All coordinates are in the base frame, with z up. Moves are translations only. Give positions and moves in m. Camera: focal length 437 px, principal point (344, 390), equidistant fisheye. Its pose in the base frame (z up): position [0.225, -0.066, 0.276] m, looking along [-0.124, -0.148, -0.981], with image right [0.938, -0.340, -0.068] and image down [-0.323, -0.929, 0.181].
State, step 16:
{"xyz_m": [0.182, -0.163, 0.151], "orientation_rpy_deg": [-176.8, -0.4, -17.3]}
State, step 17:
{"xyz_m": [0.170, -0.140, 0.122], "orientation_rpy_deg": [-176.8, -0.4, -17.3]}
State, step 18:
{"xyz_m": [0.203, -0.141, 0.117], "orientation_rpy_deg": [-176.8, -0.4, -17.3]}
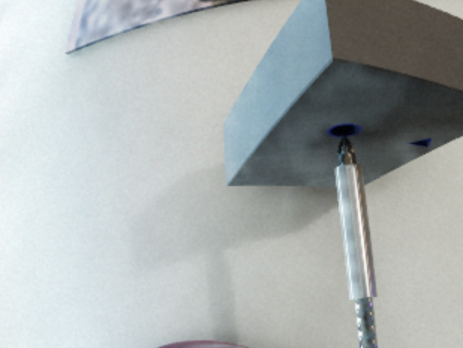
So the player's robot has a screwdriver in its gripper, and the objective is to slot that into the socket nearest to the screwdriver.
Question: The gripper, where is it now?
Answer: [0.203, -0.141, 0.117]
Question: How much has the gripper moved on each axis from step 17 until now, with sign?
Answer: [0.033, -0.001, -0.005]
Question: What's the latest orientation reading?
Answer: [-176.8, -0.4, -17.3]
